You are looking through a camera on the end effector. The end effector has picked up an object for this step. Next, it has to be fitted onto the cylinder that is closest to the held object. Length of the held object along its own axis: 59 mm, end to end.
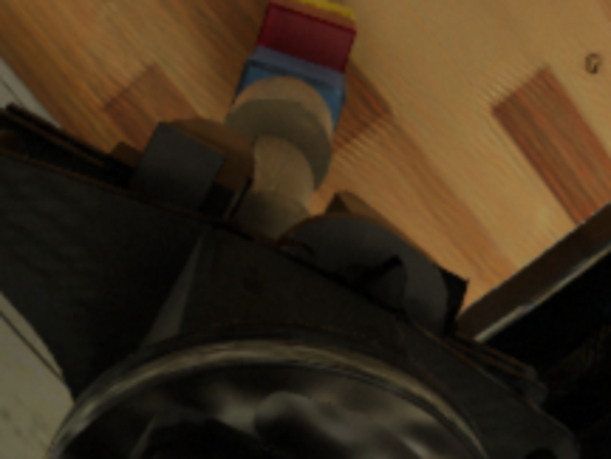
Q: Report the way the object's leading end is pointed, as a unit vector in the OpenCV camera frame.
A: [0.04, -0.14, 0.99]
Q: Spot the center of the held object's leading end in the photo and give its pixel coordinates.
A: (263, 184)
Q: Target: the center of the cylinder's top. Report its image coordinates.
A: (272, 154)
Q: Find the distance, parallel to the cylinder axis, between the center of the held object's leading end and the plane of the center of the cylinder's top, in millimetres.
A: Can't tell exactly at this size: probably 0 to 8 mm. A closer look would help.
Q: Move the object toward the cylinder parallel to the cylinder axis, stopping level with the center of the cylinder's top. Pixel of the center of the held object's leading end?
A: (265, 180)
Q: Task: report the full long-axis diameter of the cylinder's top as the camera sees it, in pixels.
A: 118
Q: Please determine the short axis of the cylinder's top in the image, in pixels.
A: 113
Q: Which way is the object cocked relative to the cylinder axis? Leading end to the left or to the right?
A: Left
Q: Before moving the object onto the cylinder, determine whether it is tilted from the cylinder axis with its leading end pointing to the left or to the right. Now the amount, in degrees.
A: 3 degrees left
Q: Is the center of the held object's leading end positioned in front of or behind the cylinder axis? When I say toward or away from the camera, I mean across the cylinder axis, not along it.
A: Behind
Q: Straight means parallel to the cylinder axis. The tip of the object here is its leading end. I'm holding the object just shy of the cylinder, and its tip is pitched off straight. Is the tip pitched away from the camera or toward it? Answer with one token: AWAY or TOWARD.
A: AWAY
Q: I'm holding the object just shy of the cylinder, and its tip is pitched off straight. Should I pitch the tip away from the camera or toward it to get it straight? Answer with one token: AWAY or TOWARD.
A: TOWARD
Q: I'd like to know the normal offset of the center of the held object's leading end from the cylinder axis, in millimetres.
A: 7
